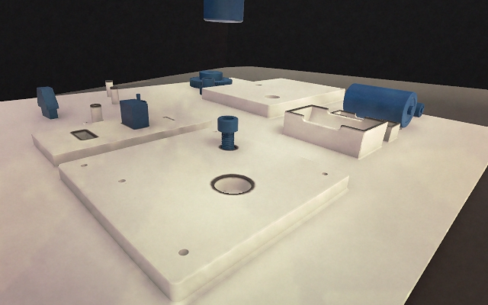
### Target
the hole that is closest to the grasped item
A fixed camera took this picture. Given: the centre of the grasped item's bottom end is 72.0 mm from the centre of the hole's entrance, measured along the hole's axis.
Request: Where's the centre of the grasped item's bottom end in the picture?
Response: (223, 22)
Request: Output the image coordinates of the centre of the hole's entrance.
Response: (232, 183)
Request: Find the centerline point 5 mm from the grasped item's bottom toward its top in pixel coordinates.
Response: (223, 8)
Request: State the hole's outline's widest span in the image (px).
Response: 37 px
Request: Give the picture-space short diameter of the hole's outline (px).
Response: 18 px
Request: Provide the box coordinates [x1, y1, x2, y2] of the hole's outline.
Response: [214, 175, 251, 193]
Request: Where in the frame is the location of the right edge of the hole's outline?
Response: (251, 184)
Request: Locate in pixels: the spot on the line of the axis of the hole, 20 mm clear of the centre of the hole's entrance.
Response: (234, 145)
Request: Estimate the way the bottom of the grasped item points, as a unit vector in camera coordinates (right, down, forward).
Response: [-0.06, 0.93, 0.37]
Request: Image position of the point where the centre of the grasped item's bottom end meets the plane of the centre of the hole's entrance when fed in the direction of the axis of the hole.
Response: (221, 180)
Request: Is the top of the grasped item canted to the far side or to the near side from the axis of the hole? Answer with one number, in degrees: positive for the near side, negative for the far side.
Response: 0
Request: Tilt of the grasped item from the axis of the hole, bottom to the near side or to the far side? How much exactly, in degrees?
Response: 0 degrees
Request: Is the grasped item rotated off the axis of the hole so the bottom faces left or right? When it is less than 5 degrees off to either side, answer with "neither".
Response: neither
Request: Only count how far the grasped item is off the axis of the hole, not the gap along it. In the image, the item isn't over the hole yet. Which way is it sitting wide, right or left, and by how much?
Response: Left, 5.5 mm
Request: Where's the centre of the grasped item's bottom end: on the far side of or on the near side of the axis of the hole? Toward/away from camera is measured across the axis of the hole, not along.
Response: far side
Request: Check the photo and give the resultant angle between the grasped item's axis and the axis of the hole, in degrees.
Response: 1 degree
